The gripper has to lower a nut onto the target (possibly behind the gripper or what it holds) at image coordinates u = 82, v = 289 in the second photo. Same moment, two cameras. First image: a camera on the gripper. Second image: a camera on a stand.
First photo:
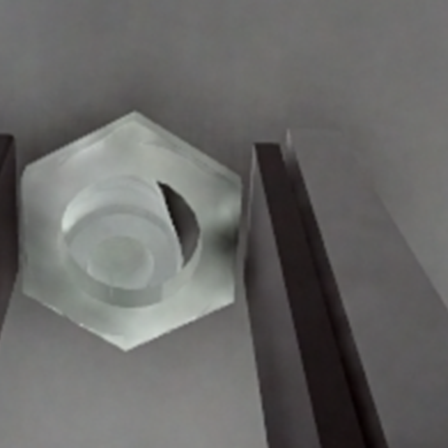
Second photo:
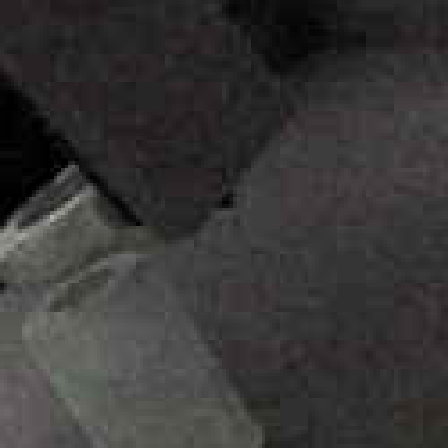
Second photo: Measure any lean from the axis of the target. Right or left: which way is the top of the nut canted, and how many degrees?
Left, 6.9 degrees
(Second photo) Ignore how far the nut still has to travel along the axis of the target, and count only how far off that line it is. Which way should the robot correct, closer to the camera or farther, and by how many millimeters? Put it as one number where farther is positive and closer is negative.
-1.8 mm
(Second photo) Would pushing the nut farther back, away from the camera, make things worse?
Yes
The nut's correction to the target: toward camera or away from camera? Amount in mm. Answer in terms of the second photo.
Toward camera, 1.8 mm.
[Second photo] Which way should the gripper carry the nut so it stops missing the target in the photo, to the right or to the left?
It should carry it to the left.
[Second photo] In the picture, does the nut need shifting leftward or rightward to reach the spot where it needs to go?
It needs shifting leftward.
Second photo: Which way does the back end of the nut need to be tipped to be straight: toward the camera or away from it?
The back end needs to be tipped toward the camera.
